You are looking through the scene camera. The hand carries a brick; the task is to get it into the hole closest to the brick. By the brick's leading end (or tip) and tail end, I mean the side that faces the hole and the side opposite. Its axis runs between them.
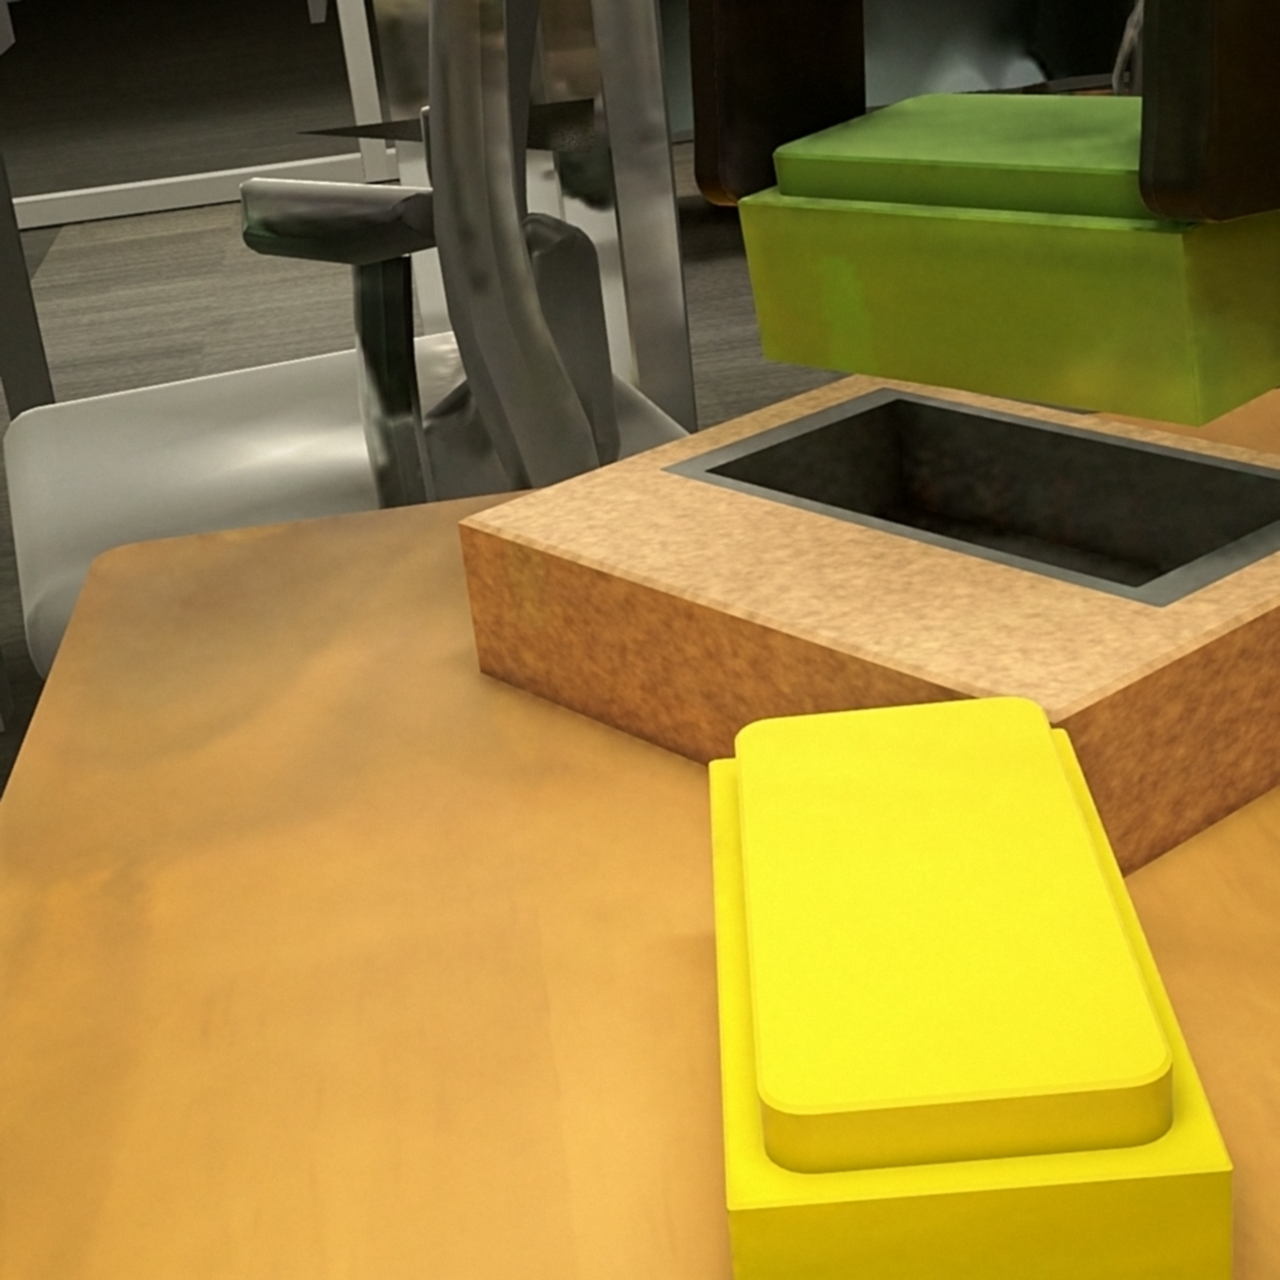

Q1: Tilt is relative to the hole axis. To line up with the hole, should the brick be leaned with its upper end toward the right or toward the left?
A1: Its upper end should be leaned toward the right.
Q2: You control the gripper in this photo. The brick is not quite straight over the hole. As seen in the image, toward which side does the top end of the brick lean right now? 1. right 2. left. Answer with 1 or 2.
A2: 2
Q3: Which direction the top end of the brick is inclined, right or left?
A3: It is inclined to the left.
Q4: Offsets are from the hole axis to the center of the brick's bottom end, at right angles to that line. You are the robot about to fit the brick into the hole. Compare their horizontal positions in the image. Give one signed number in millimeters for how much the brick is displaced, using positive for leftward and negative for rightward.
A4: -7.0 mm
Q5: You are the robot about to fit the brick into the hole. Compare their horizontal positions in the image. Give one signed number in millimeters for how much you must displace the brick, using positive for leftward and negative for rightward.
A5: +7.0 mm
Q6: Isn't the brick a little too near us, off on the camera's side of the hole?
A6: Yes
